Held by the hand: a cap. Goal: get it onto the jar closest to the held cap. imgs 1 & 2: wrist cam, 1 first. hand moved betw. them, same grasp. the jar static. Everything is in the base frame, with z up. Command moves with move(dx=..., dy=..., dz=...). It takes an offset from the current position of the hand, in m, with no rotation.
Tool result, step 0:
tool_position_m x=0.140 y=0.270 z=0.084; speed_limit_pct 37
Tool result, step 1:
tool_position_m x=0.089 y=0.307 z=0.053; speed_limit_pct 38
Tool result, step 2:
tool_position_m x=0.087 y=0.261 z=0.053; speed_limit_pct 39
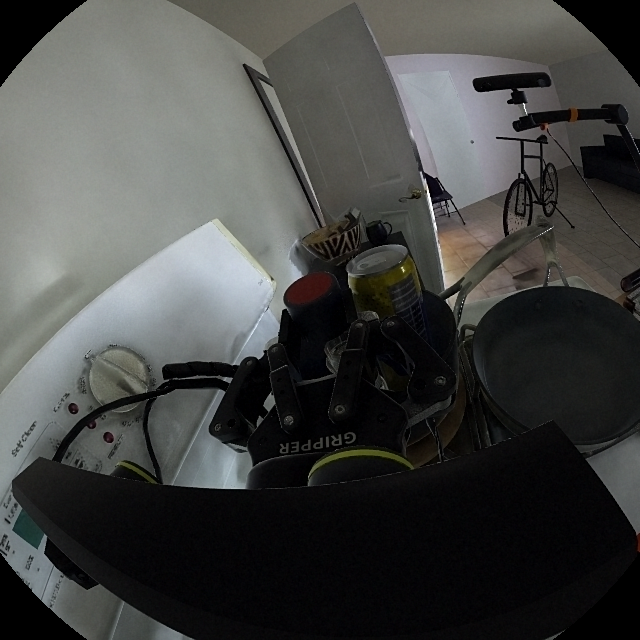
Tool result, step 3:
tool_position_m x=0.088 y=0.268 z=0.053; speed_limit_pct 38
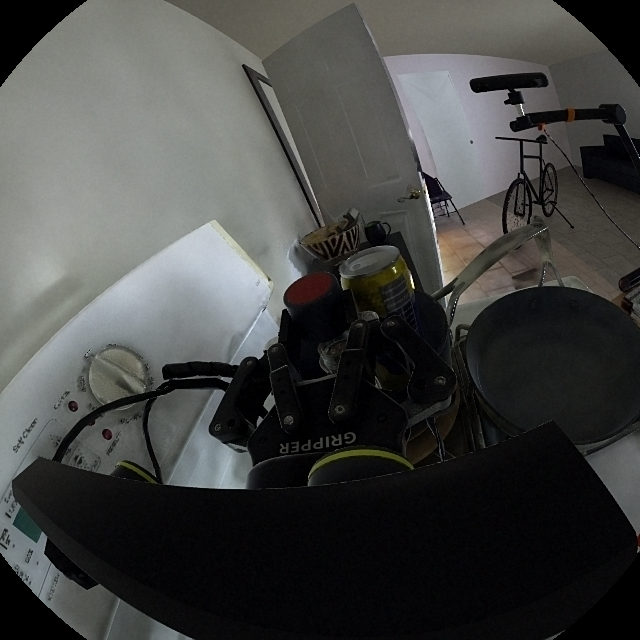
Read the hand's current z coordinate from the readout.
0.053 m
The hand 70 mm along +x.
move(dx=0.070, dy=0.000, dz=0.000)
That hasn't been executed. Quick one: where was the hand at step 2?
x=0.087 y=0.261 z=0.053
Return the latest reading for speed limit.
38%
